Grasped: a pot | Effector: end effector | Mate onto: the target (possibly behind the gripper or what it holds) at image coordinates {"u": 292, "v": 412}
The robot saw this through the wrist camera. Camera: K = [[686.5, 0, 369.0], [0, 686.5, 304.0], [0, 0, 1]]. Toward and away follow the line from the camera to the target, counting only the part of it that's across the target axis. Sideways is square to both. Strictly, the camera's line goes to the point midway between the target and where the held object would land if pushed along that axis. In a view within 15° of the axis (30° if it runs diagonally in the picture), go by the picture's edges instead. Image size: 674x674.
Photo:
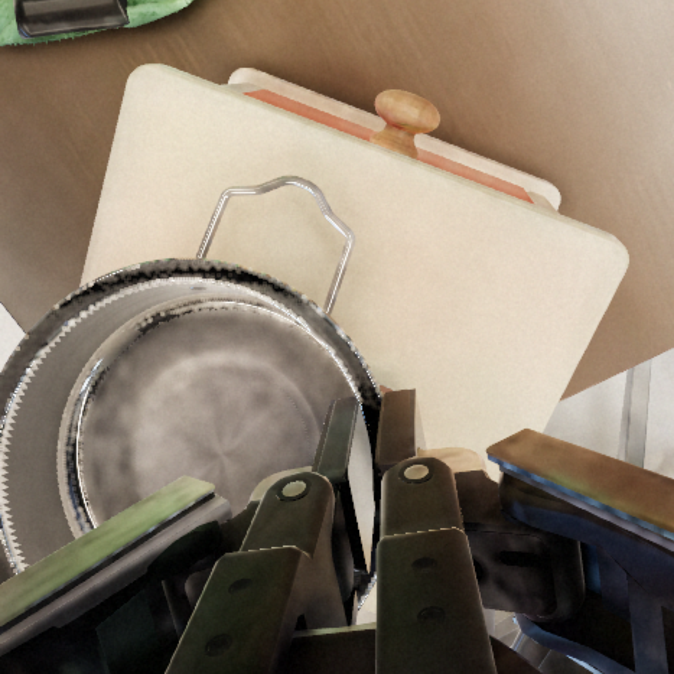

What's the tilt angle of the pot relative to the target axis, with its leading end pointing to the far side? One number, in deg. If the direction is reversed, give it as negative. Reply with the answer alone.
20.5
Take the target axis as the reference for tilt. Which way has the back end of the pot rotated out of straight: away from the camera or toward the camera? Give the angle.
Toward the camera, 20.5°
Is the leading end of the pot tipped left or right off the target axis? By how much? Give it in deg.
Right, 10.6°
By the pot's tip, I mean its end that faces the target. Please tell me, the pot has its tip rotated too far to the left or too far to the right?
Too far to the right.
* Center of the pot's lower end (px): (222, 454)
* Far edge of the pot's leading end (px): (145, 591)
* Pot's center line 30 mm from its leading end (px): (180, 475)
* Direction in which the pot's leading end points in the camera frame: [0.10, 0.06, 0.99]
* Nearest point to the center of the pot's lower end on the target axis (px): (269, 469)
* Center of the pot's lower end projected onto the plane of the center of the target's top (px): (251, 399)
